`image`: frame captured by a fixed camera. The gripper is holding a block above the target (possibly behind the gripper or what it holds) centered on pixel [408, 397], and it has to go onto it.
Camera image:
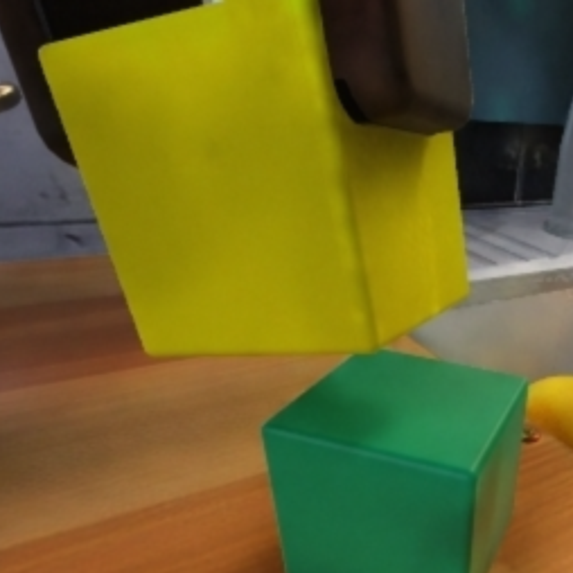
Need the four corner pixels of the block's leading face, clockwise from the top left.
(143, 360), (296, 305), (472, 297), (376, 357)
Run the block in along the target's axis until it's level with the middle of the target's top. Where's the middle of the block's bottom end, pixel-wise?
(333, 402)
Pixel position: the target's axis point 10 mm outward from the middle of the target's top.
(408, 330)
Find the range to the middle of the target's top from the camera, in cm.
8.1 cm
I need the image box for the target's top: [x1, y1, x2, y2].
[256, 343, 530, 475]
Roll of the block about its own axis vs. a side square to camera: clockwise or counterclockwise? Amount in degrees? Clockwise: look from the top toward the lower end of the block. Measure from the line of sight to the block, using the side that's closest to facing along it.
34° clockwise
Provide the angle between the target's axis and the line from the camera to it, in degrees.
62
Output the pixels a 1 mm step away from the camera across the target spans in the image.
3.4
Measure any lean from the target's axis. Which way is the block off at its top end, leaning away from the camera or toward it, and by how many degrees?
Away from the camera, 10°
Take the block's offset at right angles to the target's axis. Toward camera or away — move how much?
1.0 mm away from the camera.
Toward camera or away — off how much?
1.0 mm toward the camera.
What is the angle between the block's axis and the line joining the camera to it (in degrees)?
80
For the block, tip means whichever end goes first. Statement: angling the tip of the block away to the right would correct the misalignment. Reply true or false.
false
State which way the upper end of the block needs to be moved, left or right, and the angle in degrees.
Right, 8 degrees
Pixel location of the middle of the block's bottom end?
(326, 325)
